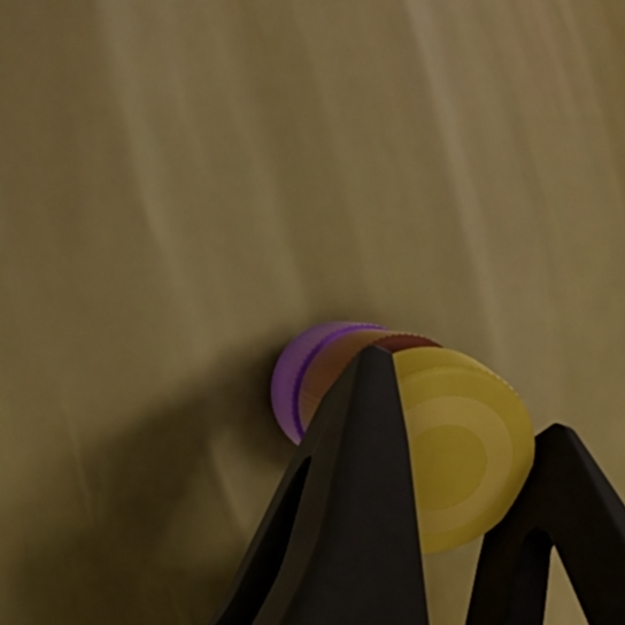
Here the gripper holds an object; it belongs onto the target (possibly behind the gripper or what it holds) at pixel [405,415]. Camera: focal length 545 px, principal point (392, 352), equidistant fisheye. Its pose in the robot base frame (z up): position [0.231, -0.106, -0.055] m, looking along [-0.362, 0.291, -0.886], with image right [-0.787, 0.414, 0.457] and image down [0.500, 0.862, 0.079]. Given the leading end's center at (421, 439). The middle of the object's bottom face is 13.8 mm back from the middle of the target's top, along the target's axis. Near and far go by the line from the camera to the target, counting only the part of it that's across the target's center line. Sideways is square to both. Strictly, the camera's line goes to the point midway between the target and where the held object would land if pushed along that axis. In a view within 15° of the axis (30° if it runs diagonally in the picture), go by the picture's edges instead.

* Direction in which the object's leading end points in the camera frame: [-0.24, -0.24, 0.94]
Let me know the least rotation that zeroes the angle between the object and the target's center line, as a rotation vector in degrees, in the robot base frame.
[2, -16, 0]
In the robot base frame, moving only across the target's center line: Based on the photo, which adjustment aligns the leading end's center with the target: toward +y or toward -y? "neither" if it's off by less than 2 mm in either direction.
neither
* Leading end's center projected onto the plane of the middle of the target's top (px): (381, 422)
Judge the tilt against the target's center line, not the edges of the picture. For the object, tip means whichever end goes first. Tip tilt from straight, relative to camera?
8° away from the camera.
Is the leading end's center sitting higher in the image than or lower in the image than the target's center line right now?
Lower
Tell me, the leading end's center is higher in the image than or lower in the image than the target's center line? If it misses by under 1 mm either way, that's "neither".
Lower
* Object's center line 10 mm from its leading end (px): (442, 467)
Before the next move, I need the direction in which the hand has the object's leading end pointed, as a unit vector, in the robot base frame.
[-0.27, -0.03, -0.96]
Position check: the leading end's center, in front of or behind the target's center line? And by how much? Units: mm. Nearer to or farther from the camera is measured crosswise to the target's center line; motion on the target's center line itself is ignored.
In front, 4 mm
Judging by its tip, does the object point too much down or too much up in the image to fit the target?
up
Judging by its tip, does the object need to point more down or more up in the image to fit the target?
down
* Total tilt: 16°
